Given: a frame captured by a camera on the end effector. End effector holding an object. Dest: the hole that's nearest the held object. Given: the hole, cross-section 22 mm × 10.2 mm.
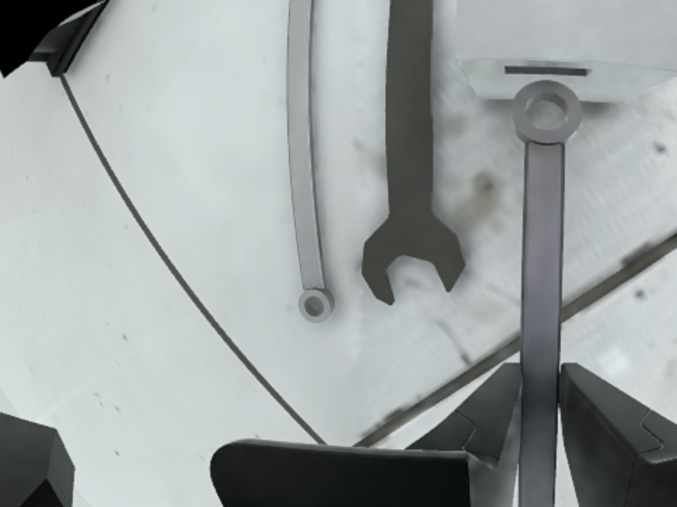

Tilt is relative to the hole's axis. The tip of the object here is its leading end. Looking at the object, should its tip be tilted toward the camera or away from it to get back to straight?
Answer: toward

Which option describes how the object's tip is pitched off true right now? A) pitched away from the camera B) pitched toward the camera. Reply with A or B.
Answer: A

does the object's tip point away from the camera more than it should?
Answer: yes
